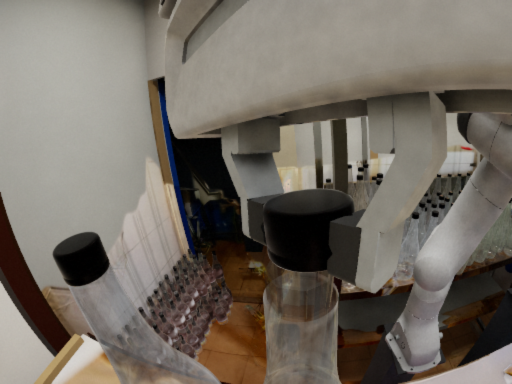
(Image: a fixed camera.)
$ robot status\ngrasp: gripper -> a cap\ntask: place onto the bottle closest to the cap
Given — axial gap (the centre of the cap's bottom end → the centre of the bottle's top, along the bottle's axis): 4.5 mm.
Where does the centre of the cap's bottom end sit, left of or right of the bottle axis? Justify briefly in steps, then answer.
Lower end at (311, 248), bottle at (300, 267)
Gap along the axis ≈ 4.5 mm
Pushed straight on, it lands at (311, 258)
Its miss has a component of 11.1 px right
Scale that way ≈ 2.89 px/mm
Offset = 11.1 / 2.89 = 3.8 mm
So: right
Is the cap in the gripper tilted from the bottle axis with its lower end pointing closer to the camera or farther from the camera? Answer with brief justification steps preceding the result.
Lower end at (311, 248)
10 mm back along its center line: (309, 221)
If it were straight, that would be at (310, 222)
The difference has a component of 0.9 px farther from the camera
At about 1.35 px/mm, that's 0.9 / 1.35 = 0.7 mm
Its top leans asin(0.7 / 10) = 4° that way, so its lower end points closer to the camera
So: closer
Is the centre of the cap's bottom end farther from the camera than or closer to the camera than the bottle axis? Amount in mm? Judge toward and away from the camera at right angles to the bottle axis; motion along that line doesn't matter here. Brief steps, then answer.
Lower end at (311, 248), bottle at (300, 267)
Gap along the axis ≈ 4.5 mm
Pushed straight on, it lands at (311, 258)
Its miss has a component of 8.2 px farther from the camera
Scale that way ≈ 1.69 px/mm
Offset = 8.2 / 1.69 = 4.9 mm
So: farther, 4.9 mm
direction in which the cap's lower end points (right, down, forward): [0.14, 0.96, 0.24]
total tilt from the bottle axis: 5°
